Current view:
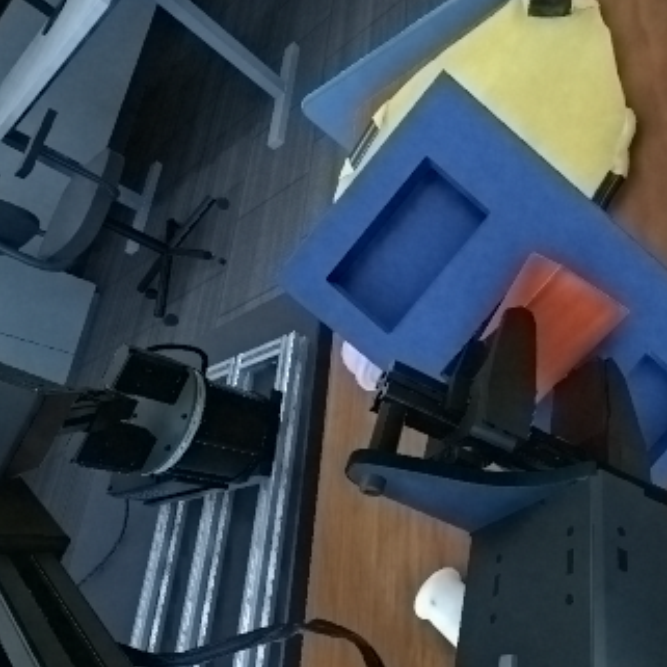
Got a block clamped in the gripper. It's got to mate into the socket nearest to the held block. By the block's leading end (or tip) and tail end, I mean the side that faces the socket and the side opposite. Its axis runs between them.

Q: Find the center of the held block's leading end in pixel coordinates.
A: [521, 342]

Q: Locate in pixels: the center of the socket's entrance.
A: [519, 342]

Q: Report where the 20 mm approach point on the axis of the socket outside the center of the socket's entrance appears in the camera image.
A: [521, 343]

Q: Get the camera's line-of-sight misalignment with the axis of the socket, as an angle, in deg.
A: 2°

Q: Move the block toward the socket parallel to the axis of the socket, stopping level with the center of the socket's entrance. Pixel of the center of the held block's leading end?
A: [520, 342]

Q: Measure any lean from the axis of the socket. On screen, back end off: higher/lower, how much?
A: Lower, 16°

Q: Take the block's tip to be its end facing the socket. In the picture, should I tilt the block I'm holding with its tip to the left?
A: No

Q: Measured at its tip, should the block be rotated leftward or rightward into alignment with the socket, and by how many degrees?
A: Rightward, 15°

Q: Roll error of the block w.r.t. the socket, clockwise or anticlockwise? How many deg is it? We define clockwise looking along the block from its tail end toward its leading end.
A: anticlockwise, 10°

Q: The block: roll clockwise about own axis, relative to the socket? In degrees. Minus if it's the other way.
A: -10

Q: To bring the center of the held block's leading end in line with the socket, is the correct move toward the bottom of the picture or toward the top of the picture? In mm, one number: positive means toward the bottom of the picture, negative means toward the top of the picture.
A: 0.1
